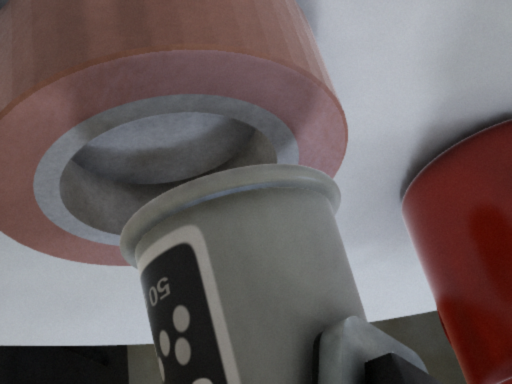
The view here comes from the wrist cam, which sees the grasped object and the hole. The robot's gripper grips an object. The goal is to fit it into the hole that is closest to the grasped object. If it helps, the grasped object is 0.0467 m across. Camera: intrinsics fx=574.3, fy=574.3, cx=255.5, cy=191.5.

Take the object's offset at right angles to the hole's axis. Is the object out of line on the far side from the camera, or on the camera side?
On the camera side, 6.4 mm.

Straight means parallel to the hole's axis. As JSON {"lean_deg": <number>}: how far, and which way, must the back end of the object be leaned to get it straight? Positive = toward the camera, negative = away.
{"lean_deg": 6}

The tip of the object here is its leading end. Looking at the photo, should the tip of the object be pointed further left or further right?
It should be pointed further right.

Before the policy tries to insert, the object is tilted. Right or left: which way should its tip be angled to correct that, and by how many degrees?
Right, 2 degrees

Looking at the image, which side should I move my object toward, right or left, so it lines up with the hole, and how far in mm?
Left, 10.9 mm

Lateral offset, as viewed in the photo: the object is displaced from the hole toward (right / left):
Right
